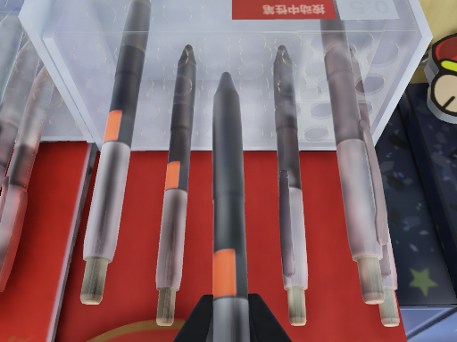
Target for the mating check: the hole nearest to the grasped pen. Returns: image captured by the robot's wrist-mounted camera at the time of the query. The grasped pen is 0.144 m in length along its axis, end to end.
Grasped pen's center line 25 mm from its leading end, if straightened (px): [225, 122]
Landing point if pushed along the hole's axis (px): [226, 58]

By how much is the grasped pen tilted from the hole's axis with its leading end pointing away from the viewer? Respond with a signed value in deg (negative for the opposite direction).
0

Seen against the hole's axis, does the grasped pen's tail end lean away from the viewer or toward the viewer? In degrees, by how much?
0°
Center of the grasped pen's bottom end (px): [225, 73]

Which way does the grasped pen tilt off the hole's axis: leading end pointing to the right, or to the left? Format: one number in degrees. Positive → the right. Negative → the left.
-1

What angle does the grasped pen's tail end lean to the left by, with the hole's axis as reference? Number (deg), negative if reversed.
-1
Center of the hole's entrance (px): [214, 56]

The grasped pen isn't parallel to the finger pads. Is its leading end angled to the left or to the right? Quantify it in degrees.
0°
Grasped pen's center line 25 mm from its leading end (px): [226, 121]

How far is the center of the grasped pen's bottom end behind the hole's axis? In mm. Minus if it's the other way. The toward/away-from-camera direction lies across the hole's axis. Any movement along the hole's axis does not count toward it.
+1
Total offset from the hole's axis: 5 mm
